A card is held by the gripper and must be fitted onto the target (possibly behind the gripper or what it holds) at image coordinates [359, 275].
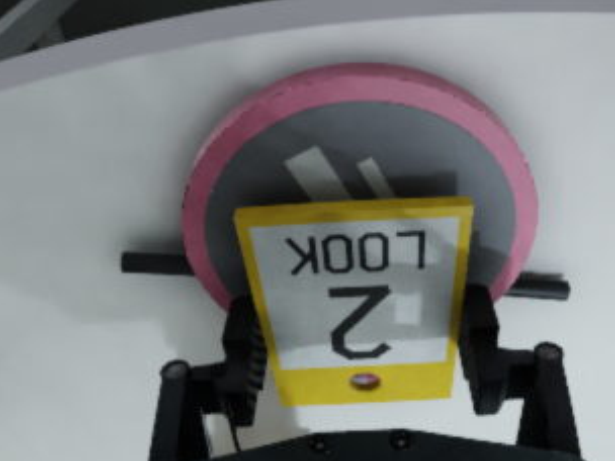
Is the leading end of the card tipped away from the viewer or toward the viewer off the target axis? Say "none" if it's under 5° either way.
none
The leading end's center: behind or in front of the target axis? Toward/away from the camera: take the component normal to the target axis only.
behind
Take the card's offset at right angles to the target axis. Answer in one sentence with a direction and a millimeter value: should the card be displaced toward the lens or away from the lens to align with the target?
It should be displaced 6 mm toward the lens.
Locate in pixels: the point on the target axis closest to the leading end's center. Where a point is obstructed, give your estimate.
(360, 297)
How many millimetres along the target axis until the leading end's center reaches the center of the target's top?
8 mm
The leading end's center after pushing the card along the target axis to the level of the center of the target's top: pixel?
(358, 291)
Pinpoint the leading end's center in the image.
(360, 312)
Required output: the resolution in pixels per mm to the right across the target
3.7
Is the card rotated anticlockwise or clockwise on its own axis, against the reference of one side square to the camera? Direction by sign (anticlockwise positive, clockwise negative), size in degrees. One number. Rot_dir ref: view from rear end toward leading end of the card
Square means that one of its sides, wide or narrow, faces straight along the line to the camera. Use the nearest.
1
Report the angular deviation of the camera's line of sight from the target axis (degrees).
43°
